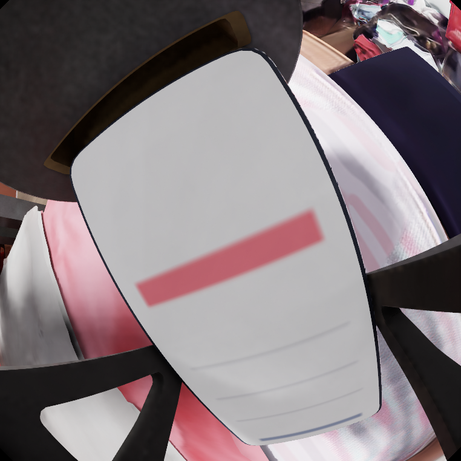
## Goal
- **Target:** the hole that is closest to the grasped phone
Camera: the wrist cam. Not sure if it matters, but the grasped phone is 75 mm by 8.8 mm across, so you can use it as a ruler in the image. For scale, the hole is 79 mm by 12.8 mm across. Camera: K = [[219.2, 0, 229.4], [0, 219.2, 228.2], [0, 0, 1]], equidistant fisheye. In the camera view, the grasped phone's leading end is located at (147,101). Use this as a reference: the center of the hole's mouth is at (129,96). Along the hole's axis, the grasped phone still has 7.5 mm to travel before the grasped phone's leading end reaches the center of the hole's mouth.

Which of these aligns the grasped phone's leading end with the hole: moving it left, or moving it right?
Left
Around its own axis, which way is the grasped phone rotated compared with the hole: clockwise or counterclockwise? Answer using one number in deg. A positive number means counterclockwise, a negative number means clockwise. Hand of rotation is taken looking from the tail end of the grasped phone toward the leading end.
-1
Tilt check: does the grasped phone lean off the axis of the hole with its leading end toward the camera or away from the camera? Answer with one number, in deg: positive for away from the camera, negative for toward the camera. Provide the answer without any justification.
-20
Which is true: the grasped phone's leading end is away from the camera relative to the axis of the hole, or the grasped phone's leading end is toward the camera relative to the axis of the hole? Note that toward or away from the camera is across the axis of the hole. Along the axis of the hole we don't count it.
Toward
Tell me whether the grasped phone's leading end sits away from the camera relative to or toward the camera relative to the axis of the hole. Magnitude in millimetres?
Toward, 1 mm
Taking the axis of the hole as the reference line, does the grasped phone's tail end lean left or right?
Right
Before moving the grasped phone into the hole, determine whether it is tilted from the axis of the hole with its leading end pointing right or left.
Left
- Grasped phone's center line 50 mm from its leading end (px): (216,249)
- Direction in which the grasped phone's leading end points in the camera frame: [-0.43, -0.90, -0.11]
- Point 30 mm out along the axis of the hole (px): (144,161)
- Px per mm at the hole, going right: 3.0
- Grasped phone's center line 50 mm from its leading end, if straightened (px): (200,255)
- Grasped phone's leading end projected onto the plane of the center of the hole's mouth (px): (143,89)
